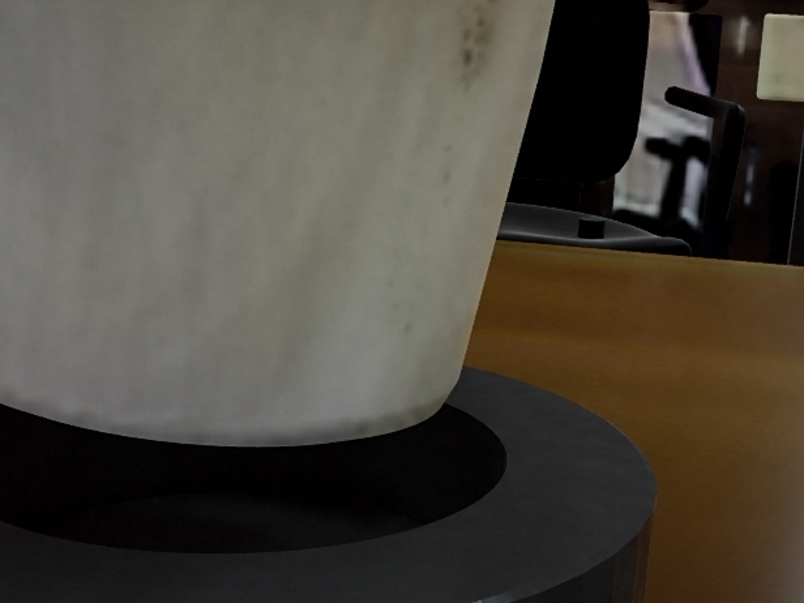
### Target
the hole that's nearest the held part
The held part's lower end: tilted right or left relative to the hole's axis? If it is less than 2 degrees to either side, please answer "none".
left
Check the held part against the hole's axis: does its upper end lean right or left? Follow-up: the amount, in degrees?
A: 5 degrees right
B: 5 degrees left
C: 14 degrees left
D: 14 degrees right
A
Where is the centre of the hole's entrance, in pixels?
[233, 443]
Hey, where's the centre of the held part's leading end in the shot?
[199, 374]
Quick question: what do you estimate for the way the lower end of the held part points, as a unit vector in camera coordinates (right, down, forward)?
[-0.15, 0.96, 0.24]
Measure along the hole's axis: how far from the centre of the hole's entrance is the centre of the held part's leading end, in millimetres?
9.8 mm
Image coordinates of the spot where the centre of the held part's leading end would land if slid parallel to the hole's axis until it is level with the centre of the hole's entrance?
[198, 444]
